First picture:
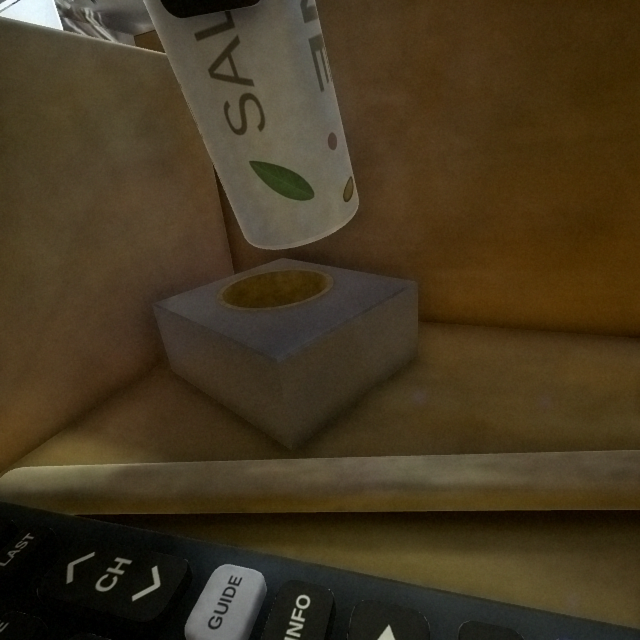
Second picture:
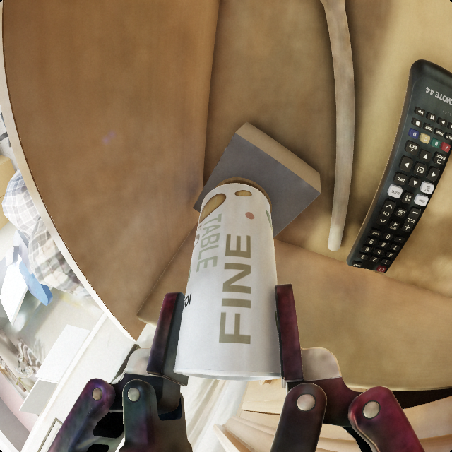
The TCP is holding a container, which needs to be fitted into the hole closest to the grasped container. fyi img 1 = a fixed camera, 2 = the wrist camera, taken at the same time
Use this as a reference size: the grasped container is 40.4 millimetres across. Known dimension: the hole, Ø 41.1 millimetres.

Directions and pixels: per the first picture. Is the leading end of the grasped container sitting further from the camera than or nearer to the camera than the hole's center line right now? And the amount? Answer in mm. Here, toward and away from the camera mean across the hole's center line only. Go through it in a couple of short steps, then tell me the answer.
The first picture: leading end at (302, 220), hole at (275, 286)
The second picture: leading end at (235, 209), hole at (241, 204)
Let g be the gap along the axis, d the offset away from the first picture's camera, and s the offset to the right in the first picture
s ≈ 12.9 mm
In the first picture it looks 20.9 mm out along the axis: 0.95 g + 0.32 d - 0.01 s = 20.9
In the second picture it looks -1.8 mm across the axis (right is positive): -0.75 d - 0.66 s = -1.8
Solving: g = 25.2 mm, d = -9.0 mm
=> Nearer, 9.0 mm
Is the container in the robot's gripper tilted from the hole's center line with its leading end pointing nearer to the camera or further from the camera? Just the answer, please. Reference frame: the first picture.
Further
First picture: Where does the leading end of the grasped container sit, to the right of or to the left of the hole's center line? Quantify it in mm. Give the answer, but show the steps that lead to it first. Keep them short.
Leading end at (302, 220), hole at (275, 286)
Gap along the axis ≈ 25.2 mm
Pushed straight in, it lands at (310, 289)
Its miss has a component of 34.2 px to the right
Scale that way ≈ 2.64 px/mm
Offset = 34.2 / 2.64 = 13.0 mm
=> Right, 13.0 mm
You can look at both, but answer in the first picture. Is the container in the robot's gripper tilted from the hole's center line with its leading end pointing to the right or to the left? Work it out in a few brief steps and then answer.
Leading end at (302, 220)
50 mm back along its center line: (246, 48)
If it were straight, that would be at (280, 45)
The difference has a component of 34.8 px to the left
At about 3.63 px/mm, that's 34.8 / 3.63 = 9.6 mm
Its back end leans asin(9.6 / 50) = 11° that way, so its leading end points to the right
=> Right
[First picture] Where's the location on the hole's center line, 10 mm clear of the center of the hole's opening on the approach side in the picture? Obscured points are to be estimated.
(271, 261)
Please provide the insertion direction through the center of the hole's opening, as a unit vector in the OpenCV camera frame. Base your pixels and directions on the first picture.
[0.10, 0.90, 0.42]
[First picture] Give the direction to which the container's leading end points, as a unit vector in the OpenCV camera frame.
[0.27, 0.76, 0.60]
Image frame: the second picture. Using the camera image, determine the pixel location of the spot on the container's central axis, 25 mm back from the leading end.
(234, 241)
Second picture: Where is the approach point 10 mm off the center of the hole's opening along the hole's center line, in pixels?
(237, 213)
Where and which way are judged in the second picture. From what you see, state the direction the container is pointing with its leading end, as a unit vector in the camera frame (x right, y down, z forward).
[0.06, -0.74, 0.68]
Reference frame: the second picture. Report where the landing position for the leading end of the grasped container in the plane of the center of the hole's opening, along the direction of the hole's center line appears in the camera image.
(246, 187)
